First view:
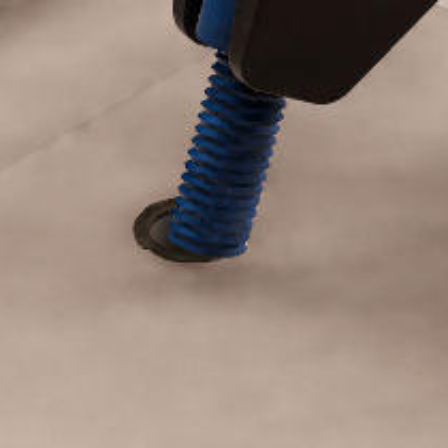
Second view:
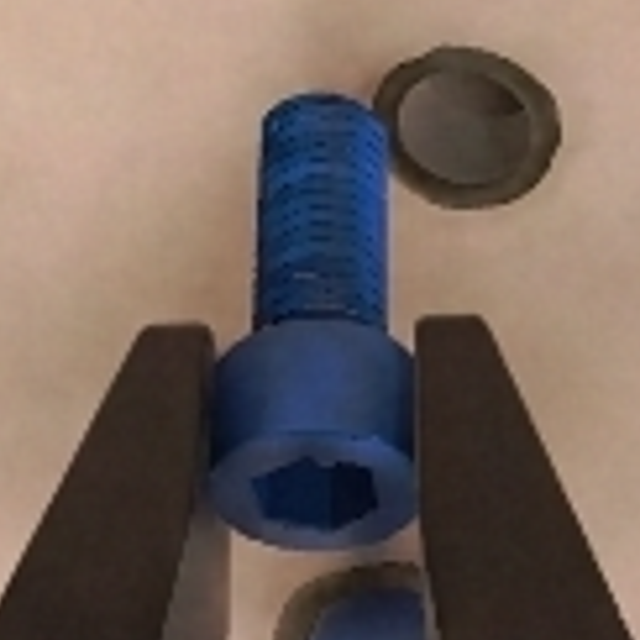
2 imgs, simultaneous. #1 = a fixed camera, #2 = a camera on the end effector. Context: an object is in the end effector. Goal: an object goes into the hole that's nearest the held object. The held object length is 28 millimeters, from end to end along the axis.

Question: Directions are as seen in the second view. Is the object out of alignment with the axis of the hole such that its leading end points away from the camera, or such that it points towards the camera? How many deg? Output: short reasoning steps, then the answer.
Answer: Leading end at x=323, y=134
20 mm back along its center line: x=320, y=381
If it were straight, that would be at x=250, y=307
The difference has a component of 56.9 px away from the camera
At about 13.5 px/mm, that's 56.9 / 13.5 = 4.2 mm
Its back end leans asin(4.2 / 20) = 12° that way, so its leading end points towards the camera
=> 12 degrees towards
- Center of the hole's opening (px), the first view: x=192, y=228
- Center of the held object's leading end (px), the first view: x=205, y=242
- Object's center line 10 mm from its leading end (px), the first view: x=231, y=148
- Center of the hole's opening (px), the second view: x=463, y=130
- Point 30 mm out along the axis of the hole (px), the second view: x=376, y=402
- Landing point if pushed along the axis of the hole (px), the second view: x=336, y=103
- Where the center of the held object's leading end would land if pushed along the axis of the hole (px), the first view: x=204, y=275
